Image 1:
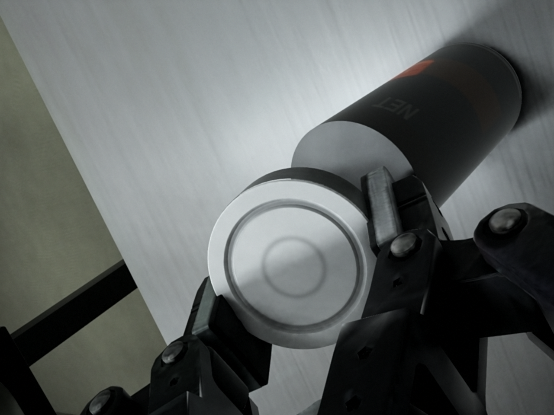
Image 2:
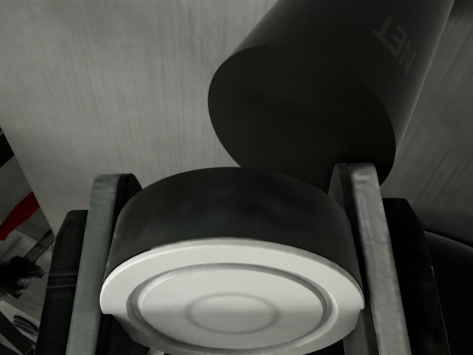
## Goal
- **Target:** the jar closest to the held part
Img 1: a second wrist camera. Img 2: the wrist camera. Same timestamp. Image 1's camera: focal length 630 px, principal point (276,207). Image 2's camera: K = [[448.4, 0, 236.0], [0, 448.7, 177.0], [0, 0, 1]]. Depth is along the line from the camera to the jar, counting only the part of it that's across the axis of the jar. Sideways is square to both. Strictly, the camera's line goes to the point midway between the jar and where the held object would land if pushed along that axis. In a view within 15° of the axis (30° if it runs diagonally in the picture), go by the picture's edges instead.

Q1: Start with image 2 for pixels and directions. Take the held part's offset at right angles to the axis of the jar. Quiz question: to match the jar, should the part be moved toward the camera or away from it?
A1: Toward it
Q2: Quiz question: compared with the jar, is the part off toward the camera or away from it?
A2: Away from it
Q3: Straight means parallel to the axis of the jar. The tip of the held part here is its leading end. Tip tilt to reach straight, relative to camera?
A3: 9° toward the camera.
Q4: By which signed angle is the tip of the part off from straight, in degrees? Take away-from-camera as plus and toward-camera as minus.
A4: +9°
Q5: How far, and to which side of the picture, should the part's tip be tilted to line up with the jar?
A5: 24° to the right
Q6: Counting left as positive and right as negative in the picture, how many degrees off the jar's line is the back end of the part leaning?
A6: -24°
